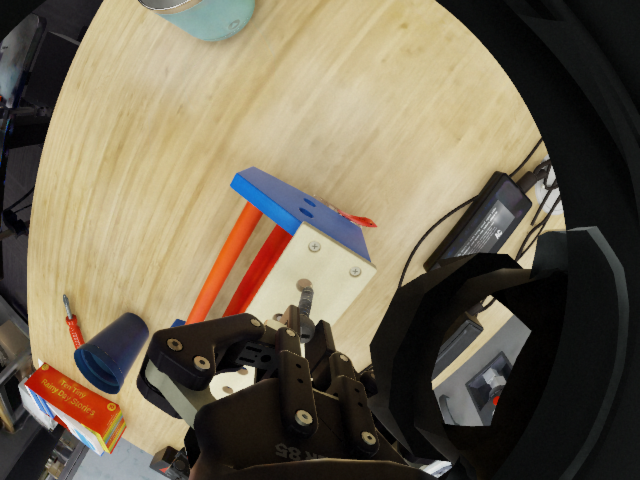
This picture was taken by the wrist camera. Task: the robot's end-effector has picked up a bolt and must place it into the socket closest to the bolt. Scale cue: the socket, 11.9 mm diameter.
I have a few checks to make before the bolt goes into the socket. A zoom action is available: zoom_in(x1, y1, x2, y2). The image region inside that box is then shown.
zoom_in(250, 240, 350, 340)
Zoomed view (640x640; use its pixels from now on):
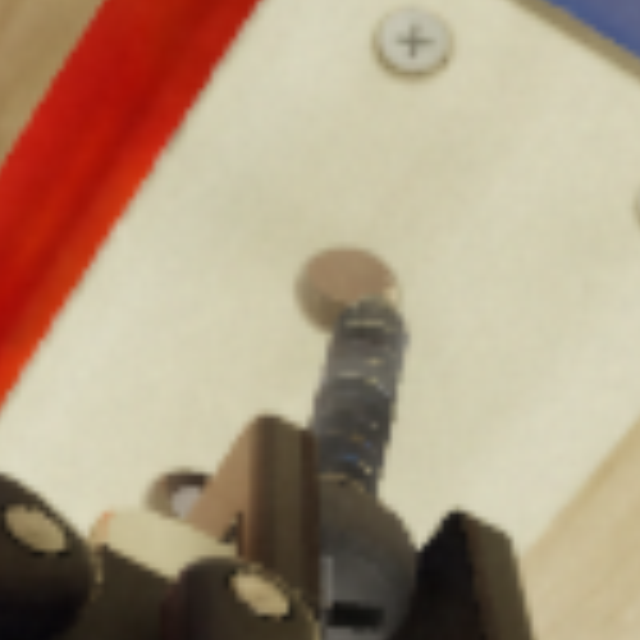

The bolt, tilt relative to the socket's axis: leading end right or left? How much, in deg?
Right, 2°

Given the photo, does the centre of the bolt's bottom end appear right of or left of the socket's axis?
Right

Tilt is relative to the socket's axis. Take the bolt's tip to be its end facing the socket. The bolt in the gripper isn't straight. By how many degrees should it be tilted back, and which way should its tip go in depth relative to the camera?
7°, tip away from the camera

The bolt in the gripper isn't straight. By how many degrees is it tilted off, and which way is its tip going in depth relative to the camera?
7°, tip toward the camera

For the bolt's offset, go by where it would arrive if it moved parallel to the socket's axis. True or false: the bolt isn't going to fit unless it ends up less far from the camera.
False

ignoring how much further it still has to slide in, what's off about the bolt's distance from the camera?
it's too close
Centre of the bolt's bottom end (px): (375, 312)
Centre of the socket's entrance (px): (347, 294)
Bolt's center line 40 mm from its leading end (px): (324, 538)
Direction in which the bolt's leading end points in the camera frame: [0.10, -0.44, 0.89]
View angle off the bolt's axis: 37°
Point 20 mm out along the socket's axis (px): (332, 377)
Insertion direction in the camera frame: [0.04, -0.34, 0.94]
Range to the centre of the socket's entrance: 23.7 cm
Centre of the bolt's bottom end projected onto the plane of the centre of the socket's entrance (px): (381, 274)
